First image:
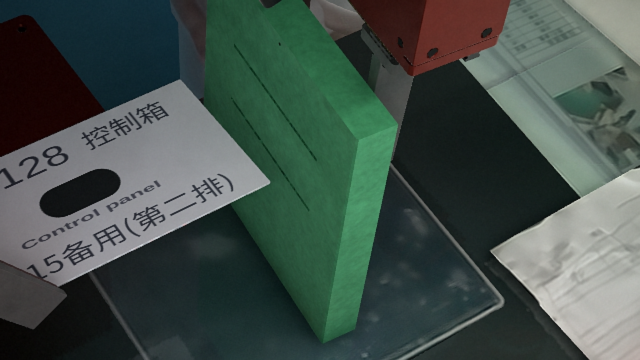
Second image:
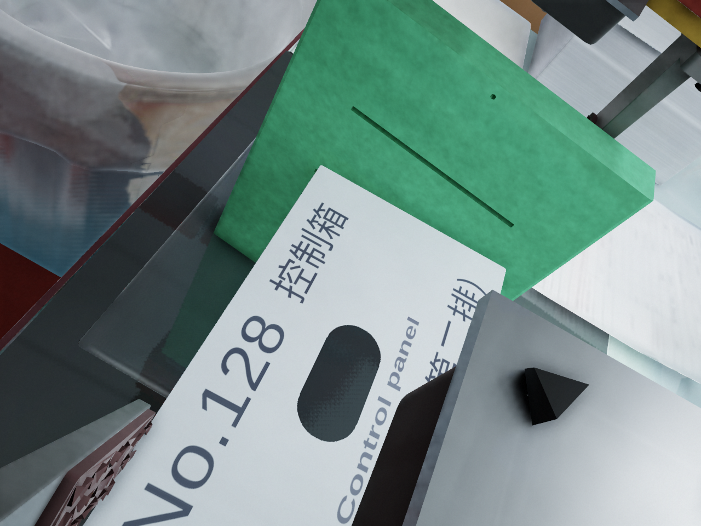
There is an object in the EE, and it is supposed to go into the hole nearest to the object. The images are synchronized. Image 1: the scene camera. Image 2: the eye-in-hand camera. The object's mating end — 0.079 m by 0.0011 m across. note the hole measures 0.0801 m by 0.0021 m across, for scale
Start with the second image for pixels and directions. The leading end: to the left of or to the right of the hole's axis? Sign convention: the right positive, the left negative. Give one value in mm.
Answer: 3.0
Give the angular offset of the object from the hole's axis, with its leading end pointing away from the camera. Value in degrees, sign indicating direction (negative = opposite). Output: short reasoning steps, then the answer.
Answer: If it were straight, the object would be seen about 42° from end-on
It's seen about 43° from end-on
Its back end leans 43 - 42 = 1° further from the camera, so its leading end points nearer to the camera
Answer: -1
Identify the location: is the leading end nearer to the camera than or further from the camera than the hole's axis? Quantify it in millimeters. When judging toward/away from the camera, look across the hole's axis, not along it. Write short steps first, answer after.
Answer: The second image: leading end at (414, 217), hole at (433, 167)
The first image: leading end at (224, 129), hole at (274, 100)
Let g be the gap along the axis, d the offset away from the second image's camera, and s the offset to the right in the second image
s ≈ 3.0 mm
In the second image it looks 19.0 mm out along the axis: 0.59 g + 0.8 d - 0.01 s = 19.0
In the first image it looks 26.2 mm out along the axis: 0.93 g + 0.25 d - 0.26 s = 26.2
Solving: g = 28.2 mm, d = 3.0 mm
Answer: 3.0 mm further
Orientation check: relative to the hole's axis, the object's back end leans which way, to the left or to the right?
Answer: Right
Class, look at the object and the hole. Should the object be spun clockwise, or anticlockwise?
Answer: clockwise
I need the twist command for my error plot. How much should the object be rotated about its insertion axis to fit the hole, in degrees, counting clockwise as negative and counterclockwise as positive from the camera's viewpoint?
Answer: -5°
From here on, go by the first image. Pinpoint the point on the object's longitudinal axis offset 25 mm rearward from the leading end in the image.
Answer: (177, 150)
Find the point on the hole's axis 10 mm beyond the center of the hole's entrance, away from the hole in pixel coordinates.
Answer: (255, 107)
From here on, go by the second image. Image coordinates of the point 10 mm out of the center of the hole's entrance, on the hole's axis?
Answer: (425, 181)
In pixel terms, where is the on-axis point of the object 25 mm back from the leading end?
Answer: (394, 263)
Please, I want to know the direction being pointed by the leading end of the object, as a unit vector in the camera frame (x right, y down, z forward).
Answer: [0.35, -0.68, 0.64]
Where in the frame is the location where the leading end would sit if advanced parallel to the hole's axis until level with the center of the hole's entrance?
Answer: (436, 176)
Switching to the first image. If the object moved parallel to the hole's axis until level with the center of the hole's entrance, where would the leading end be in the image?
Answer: (277, 109)
